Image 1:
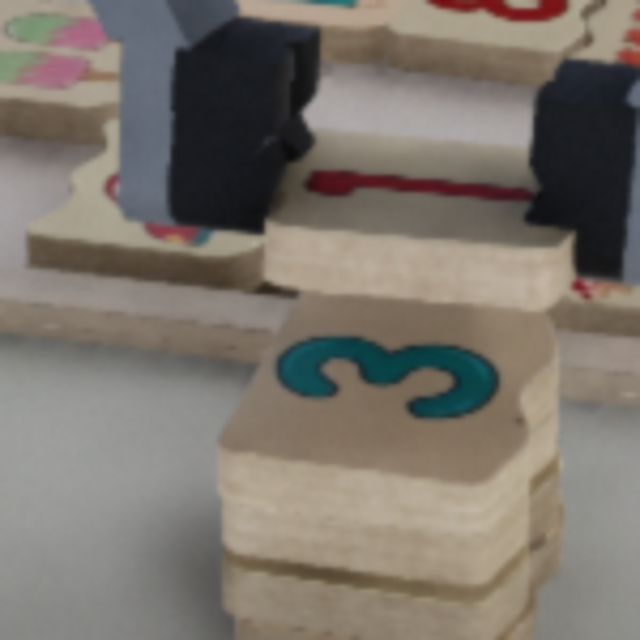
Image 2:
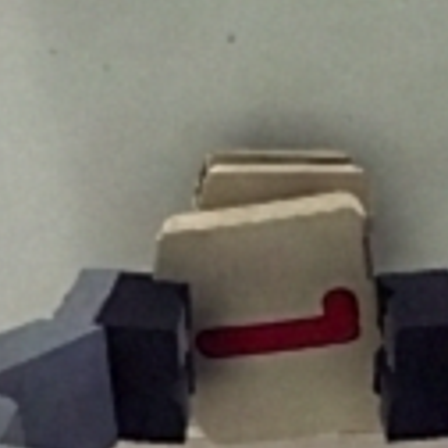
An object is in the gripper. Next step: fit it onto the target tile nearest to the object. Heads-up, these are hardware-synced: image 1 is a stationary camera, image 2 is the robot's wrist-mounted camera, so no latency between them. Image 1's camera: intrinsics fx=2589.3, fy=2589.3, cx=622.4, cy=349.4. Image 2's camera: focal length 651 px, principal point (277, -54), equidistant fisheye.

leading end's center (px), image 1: (426, 243)
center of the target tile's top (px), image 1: (401, 377)
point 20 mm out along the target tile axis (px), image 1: (408, 191)
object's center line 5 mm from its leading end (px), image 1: (430, 193)
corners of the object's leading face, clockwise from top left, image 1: (294, 181), (570, 206), (576, 314), (259, 287)
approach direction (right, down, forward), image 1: [-0.07, 0.88, 0.48]
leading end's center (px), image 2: (273, 320)
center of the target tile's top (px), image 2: (282, 279)
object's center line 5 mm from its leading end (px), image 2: (273, 338)
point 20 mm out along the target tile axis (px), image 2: (285, 324)
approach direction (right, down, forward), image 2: [-0.02, 0.20, 0.98]
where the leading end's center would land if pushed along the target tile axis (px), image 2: (272, 289)
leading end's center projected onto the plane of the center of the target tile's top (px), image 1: (421, 371)

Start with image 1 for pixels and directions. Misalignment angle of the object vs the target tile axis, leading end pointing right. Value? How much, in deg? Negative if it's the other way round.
-2.4

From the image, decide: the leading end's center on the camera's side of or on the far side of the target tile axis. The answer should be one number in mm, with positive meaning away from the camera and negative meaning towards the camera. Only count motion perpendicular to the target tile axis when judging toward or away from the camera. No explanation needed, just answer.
1.4

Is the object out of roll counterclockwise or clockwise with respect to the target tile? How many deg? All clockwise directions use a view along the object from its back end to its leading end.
counterclockwise, 9.3 degrees

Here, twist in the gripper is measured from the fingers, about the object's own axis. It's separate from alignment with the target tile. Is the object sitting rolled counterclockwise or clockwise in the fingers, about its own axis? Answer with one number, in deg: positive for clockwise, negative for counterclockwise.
-9.3

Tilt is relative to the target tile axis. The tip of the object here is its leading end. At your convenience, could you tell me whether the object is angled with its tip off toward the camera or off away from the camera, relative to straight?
Toward

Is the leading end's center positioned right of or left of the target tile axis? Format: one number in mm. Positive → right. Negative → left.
1.9

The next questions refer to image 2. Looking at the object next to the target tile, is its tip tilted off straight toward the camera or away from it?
Its tip is tilted off toward the camera.

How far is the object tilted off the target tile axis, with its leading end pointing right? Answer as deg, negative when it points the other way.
1.0

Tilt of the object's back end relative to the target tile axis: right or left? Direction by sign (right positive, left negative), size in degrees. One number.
-1.0

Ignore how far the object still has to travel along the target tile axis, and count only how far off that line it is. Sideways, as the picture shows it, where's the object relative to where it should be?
Too far left
